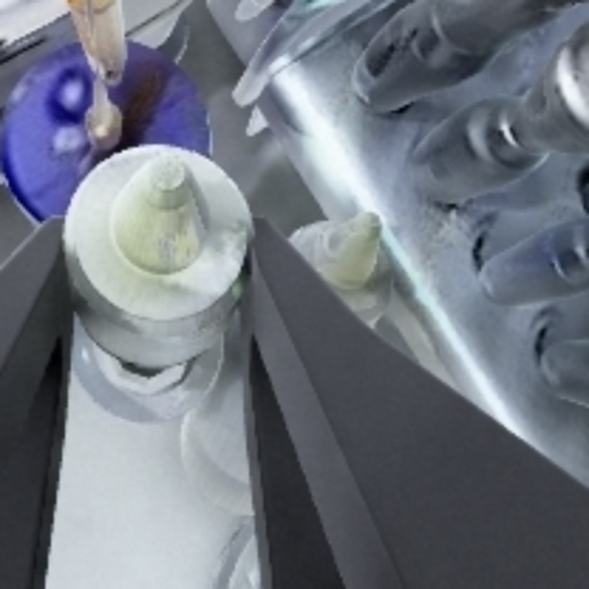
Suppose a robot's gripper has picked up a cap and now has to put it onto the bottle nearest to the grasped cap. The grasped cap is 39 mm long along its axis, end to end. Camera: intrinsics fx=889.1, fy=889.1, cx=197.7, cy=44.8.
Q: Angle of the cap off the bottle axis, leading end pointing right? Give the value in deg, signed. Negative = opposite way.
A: -1
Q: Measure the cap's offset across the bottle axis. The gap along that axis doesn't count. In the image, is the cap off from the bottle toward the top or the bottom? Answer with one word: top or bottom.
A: top
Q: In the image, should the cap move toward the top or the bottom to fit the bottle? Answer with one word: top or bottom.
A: bottom
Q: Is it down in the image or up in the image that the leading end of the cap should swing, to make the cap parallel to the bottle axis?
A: up
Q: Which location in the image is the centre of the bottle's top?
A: (145, 344)
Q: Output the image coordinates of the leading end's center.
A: (153, 282)
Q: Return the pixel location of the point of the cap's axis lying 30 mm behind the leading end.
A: (158, 201)
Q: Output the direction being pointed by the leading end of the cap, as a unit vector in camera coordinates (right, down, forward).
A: [-0.06, 0.51, 0.86]
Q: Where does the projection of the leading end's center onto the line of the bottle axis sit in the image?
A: (136, 363)
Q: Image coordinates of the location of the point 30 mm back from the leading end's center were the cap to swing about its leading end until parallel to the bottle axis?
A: (150, 275)
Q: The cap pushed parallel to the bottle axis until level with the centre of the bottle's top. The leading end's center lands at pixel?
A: (156, 288)
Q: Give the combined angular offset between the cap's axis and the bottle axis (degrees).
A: 15°
